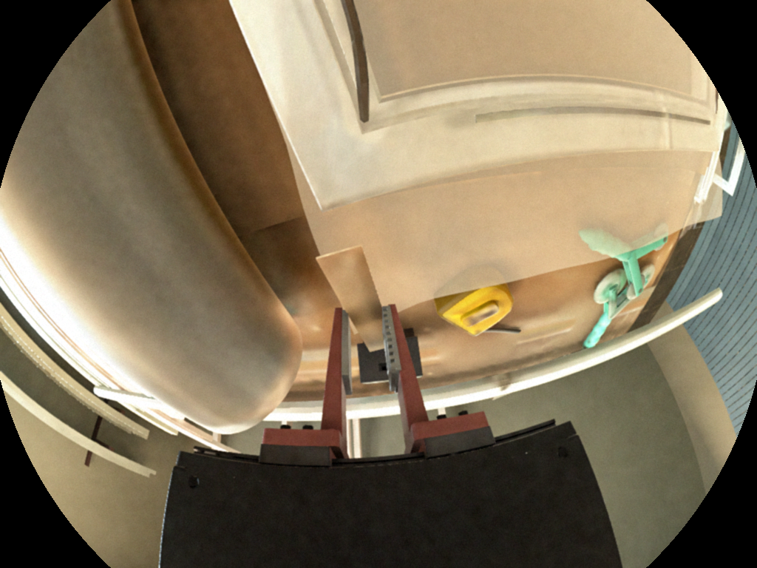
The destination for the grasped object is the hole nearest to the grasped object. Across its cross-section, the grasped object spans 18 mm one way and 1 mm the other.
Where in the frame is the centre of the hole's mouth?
(393, 365)
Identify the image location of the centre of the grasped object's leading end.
(382, 348)
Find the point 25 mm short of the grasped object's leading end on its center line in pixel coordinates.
(375, 334)
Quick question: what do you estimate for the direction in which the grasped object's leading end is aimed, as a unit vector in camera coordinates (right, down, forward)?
[0.17, 0.55, 0.82]
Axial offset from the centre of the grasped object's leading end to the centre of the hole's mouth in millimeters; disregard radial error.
Hard to tell from nearly end-on: about 22 to 45 mm. A side view would help.
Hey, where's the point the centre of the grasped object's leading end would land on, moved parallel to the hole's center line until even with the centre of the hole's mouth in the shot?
(385, 353)
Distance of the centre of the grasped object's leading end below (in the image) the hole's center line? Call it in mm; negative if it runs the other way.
-10
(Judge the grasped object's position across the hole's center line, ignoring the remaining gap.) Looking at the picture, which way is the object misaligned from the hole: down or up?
Up
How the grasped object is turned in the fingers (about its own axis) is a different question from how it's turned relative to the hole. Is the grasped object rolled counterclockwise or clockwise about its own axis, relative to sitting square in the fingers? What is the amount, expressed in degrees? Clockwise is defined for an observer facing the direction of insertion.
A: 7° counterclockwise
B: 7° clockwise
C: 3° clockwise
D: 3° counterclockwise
A
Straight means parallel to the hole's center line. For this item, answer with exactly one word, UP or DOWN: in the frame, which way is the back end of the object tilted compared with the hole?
UP
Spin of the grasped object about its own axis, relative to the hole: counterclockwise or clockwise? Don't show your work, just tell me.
Counterclockwise
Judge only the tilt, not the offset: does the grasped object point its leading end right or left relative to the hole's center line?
Right
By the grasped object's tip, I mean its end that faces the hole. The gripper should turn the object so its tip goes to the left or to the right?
So the tip goes to the left.
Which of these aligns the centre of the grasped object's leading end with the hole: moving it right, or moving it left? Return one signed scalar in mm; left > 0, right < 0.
-6
